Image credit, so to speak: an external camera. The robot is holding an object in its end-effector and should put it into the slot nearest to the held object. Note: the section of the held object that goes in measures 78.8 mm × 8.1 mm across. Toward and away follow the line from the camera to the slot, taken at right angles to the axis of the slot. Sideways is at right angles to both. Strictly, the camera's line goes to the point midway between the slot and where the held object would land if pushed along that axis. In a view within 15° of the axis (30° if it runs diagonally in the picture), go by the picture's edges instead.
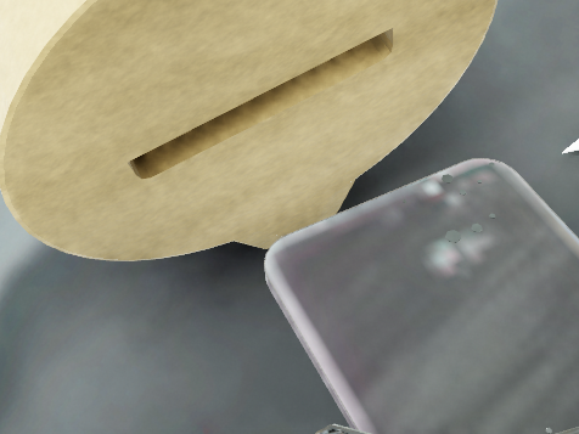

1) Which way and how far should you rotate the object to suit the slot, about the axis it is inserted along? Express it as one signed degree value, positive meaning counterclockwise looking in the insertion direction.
+12°
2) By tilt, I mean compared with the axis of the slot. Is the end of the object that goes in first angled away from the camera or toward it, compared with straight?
away
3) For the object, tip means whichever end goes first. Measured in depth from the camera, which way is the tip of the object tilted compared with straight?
Away from the camera
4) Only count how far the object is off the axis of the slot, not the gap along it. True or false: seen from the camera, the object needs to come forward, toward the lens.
True
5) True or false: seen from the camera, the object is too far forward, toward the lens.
False
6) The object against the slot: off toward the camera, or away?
away
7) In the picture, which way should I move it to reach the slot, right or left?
left
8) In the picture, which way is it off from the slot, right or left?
right
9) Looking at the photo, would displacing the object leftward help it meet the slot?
Yes
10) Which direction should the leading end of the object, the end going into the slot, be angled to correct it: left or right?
right
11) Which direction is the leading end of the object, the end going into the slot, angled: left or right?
left
